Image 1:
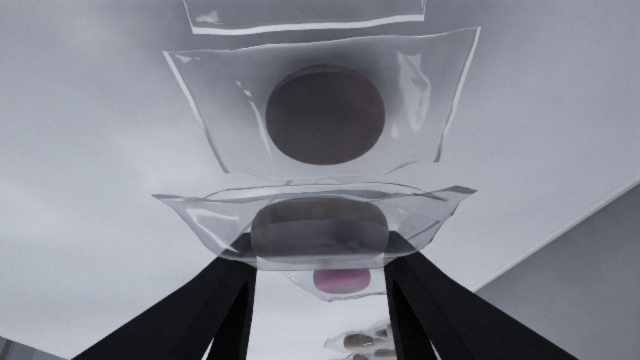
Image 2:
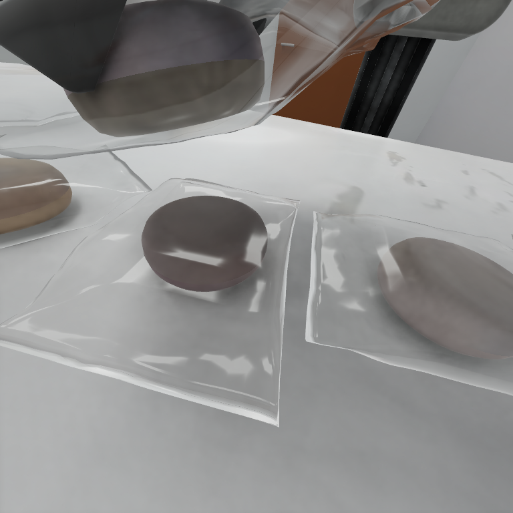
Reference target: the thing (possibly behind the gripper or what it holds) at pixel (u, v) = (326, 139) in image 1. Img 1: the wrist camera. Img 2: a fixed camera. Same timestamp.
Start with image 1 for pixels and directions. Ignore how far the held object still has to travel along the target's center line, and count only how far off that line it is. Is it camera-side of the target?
No.
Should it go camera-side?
Yes.
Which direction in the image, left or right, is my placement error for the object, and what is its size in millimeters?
Left, 3.3 mm
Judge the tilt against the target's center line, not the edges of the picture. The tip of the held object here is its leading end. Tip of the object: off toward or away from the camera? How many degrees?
Toward, 16°
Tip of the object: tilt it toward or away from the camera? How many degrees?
Away, 16°
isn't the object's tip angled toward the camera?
yes
